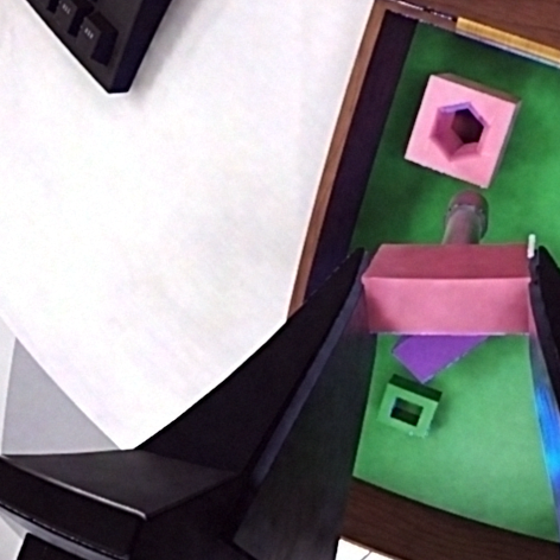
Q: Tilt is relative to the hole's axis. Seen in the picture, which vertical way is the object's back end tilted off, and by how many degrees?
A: Down, 1.7°
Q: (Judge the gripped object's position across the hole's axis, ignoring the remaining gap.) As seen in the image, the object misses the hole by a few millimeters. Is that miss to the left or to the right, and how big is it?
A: To the right, 4.0 mm
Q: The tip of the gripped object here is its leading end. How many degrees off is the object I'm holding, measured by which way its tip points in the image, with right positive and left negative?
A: -6.0°
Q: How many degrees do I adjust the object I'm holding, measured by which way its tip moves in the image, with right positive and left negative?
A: 6.0°
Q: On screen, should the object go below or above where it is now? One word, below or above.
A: above
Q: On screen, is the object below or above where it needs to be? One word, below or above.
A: below
